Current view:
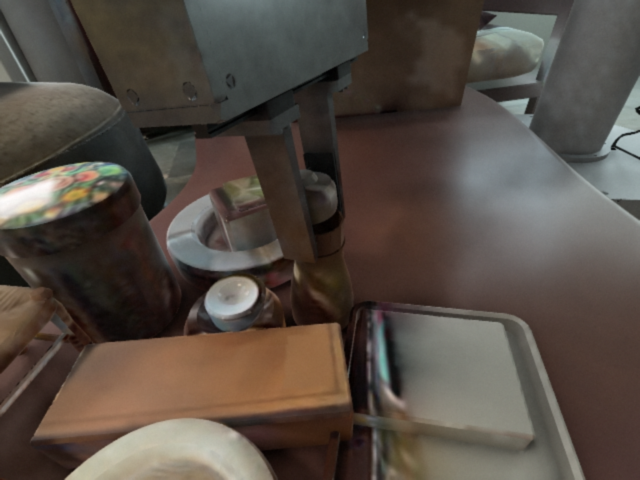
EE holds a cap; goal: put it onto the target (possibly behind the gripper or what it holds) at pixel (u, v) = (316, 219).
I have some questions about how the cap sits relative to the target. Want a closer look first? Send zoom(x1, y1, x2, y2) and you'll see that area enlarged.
zoom(230, 130, 360, 260)
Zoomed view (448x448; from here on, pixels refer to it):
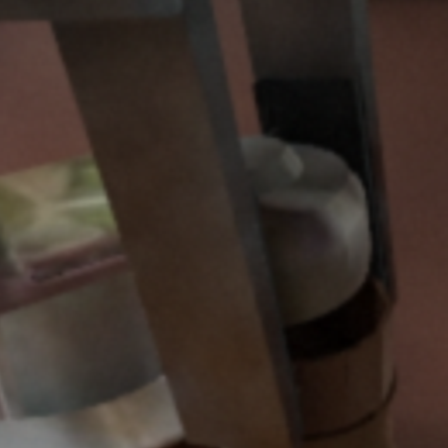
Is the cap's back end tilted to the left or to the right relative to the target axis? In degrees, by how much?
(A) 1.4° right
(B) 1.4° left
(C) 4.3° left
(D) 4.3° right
C
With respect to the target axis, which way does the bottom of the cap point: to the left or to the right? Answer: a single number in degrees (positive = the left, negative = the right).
-4.3
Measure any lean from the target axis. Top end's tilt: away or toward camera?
away
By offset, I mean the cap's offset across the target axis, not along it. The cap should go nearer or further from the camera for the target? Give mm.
Nearer, 5.6 mm.
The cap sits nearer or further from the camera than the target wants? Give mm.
Further, 5.6 mm.
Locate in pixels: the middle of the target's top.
x=299, y=307
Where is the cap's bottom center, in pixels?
x=265, y=276
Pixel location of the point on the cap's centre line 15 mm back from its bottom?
x=253, y=207
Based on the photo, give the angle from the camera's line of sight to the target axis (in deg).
55.5
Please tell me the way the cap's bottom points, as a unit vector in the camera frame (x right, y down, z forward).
[0.13, 0.81, 0.57]
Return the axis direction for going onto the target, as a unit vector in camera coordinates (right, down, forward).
[0.05, 0.78, 0.62]
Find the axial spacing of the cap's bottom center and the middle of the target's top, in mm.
4.3
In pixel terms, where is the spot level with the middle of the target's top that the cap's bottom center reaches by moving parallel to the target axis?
x=267, y=294
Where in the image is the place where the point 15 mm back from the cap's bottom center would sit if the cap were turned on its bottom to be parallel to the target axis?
x=259, y=209
